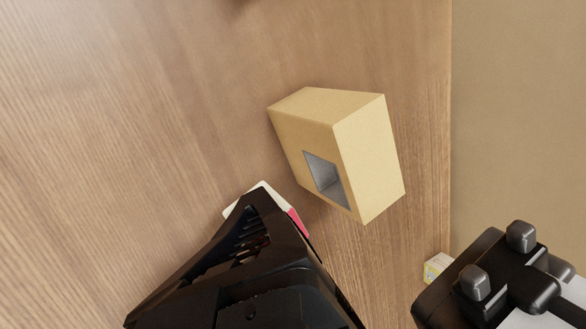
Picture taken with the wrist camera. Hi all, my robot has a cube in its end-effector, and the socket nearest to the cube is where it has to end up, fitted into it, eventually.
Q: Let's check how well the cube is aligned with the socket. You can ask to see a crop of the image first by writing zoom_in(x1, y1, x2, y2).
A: zoom_in(260, 120, 400, 260)
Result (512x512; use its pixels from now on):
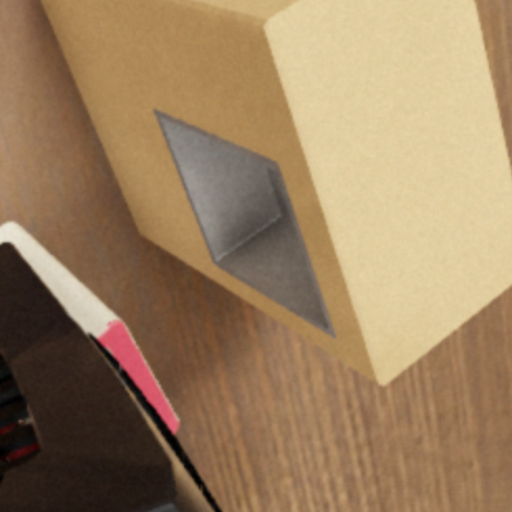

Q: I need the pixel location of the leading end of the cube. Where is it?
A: (97, 320)

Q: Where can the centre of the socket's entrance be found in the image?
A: (241, 219)

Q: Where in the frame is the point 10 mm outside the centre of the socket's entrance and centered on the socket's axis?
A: (194, 252)

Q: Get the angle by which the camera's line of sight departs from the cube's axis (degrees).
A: 82

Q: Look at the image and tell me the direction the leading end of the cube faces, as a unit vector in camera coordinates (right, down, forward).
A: [0.76, -0.61, 0.24]

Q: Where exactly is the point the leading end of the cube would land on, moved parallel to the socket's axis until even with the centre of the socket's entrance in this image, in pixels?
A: (242, 220)

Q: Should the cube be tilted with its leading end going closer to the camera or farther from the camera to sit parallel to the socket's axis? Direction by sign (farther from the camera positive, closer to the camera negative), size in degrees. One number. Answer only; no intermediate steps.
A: +5

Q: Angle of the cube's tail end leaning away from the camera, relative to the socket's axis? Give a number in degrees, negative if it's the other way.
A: +5

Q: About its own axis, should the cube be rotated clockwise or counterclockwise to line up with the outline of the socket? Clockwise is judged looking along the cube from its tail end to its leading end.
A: counterclockwise

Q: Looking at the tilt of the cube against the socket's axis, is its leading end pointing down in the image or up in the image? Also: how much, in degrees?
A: 5 degrees up

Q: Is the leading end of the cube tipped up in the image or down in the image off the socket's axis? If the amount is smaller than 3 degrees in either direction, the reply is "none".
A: up

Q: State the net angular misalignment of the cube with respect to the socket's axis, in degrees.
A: 7
